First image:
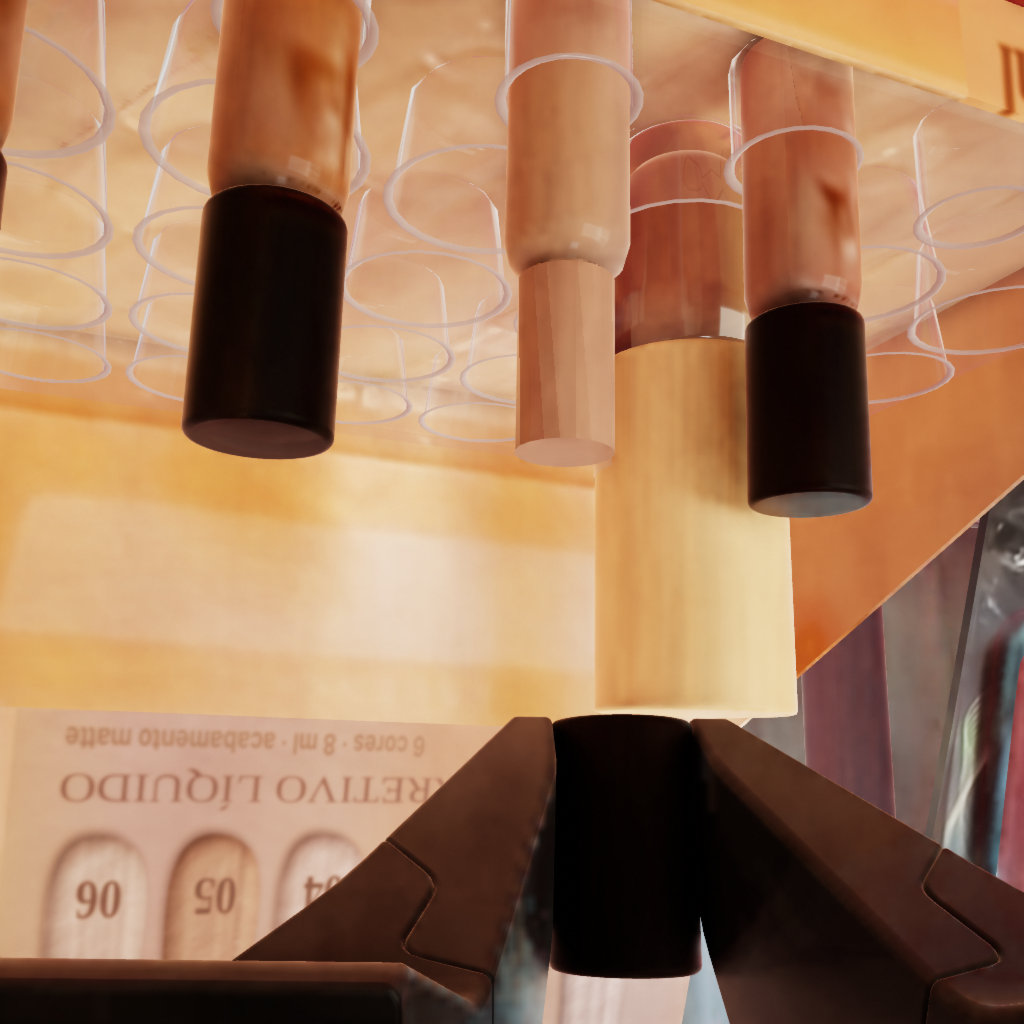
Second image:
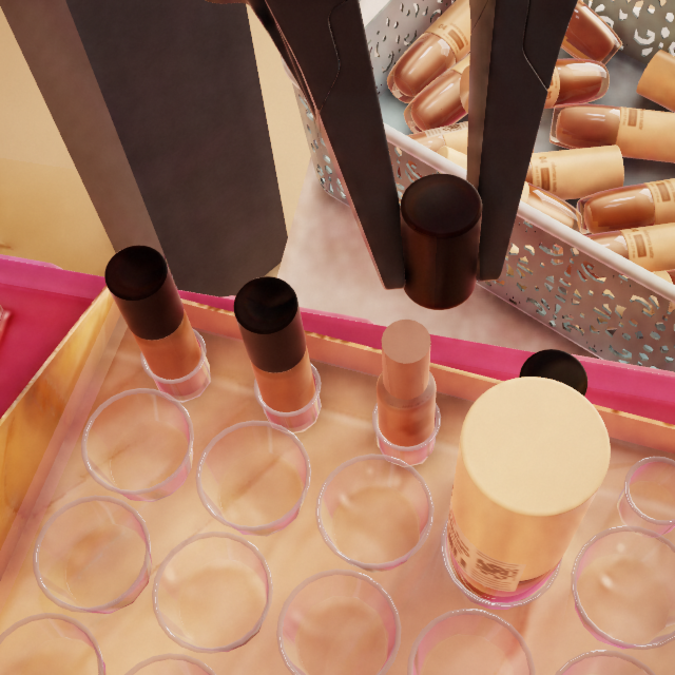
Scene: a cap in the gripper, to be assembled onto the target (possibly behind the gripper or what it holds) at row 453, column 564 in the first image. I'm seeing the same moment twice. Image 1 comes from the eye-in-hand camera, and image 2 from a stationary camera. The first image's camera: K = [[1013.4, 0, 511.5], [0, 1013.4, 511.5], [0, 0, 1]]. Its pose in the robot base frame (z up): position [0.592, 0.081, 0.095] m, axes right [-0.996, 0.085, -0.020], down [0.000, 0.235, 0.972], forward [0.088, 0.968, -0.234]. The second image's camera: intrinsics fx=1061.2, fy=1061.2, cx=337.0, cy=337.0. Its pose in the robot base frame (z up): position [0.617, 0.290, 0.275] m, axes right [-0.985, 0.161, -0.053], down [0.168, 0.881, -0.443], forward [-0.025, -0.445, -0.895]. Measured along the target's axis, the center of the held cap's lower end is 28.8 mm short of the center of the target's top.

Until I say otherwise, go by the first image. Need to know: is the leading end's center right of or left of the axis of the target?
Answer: right
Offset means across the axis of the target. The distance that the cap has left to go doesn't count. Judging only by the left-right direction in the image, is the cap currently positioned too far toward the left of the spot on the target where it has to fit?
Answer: No
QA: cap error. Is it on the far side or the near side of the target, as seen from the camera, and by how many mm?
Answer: Far side, 1.8 mm
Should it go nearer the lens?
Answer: Yes
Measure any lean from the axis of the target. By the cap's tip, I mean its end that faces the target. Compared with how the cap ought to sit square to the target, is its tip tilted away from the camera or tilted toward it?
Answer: Away from the camera
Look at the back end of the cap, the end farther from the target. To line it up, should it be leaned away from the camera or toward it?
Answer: Away
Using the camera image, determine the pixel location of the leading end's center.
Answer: [620, 722]
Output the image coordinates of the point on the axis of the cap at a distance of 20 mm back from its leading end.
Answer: [625, 929]
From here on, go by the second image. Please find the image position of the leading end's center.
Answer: [438, 280]
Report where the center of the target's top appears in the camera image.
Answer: [406, 341]
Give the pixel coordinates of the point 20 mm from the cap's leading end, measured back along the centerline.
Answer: [441, 218]
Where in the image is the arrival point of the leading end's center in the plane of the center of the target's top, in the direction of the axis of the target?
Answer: [434, 344]
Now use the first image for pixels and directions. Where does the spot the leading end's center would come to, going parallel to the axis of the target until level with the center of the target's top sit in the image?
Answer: [619, 457]
